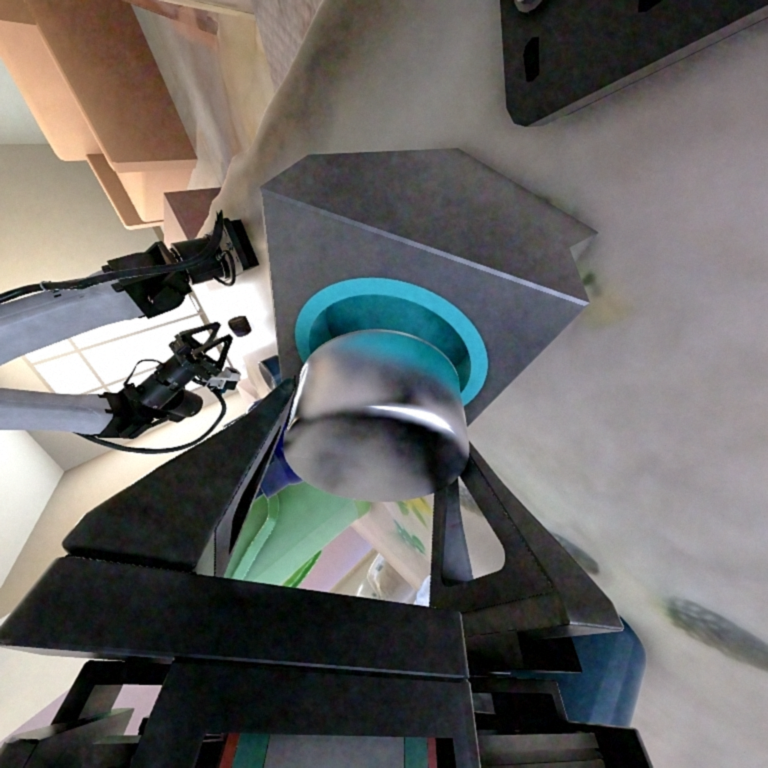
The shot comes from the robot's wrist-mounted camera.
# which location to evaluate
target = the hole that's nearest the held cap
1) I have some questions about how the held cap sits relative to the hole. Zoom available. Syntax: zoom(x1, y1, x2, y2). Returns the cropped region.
zoom(220, 260, 530, 570)
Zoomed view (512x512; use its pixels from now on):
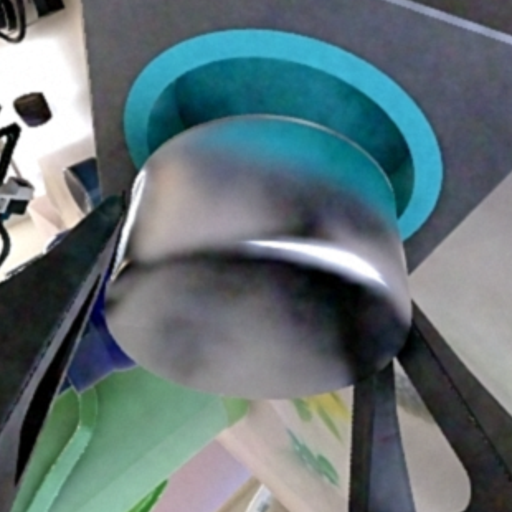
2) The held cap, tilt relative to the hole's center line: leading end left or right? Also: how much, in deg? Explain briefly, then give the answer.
Leading end at (263, 219)
30 mm back along its center line: (258, 313)
If it were straight, that would be at (233, 317)
The difference has a component of 22.1 px right
At about 4.3 px/mm, that's 22.1 / 4.3 = 5.1 mm
Its tail end leans asin(5.1 / 30) = 10° that way, so its leading end points left
Final answer: 10° left
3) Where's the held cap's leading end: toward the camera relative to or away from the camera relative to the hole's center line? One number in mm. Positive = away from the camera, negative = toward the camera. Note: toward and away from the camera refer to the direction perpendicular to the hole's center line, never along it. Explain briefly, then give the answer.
Leading end at (263, 219), hole at (274, 175)
Gap along the axis ≈ 9.5 mm
Pushed straight in, it lands at (271, 193)
Its miss has a component of 18.4 px away from the camera
Scale that way ≈ 2.31 px/mm
Offset = 18.4 / 2.31 = 8.0 mm
Final answer: 8.0
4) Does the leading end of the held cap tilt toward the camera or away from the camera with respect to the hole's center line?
Away
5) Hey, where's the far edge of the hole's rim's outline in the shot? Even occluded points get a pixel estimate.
(253, 244)
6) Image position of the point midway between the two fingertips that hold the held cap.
(254, 253)
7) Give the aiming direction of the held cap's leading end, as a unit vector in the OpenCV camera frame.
[0.03, -0.70, 0.71]
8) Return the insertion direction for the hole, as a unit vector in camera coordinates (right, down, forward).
[0.23, -0.76, 0.61]
